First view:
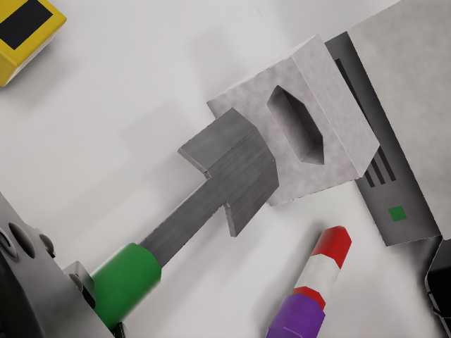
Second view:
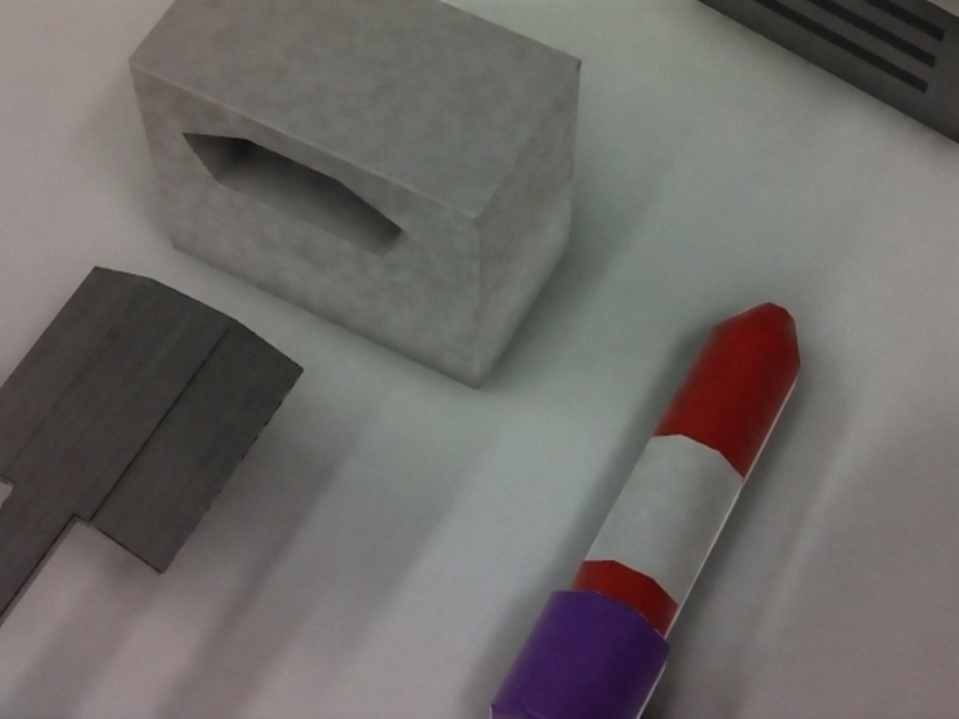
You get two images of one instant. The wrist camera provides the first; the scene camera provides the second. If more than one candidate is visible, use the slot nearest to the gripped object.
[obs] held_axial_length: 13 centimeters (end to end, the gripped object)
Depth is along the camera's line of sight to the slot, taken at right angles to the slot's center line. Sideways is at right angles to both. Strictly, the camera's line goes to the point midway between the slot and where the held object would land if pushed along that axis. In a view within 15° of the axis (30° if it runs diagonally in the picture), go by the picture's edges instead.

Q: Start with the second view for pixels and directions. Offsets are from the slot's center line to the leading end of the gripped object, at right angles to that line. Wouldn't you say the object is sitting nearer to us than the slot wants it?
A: No
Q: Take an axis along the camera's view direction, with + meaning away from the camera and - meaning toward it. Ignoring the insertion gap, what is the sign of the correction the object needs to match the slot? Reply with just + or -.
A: -
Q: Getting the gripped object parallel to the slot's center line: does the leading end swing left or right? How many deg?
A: Left, 1°
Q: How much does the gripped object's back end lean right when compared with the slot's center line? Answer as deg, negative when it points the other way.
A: -1
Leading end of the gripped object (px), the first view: (253, 148)
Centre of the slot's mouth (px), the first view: (298, 127)
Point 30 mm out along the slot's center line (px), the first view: (269, 158)
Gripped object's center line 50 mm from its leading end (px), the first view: (186, 212)
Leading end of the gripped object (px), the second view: (199, 321)
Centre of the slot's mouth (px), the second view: (295, 190)
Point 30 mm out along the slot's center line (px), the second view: (188, 339)
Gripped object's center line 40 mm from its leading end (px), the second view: (45, 531)
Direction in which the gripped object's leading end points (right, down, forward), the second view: [0.49, -0.76, 0.43]
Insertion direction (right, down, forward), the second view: [0.47, -0.76, 0.45]
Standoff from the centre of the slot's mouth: 22 mm
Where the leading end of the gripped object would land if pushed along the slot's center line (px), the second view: (275, 215)
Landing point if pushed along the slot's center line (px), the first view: (275, 126)
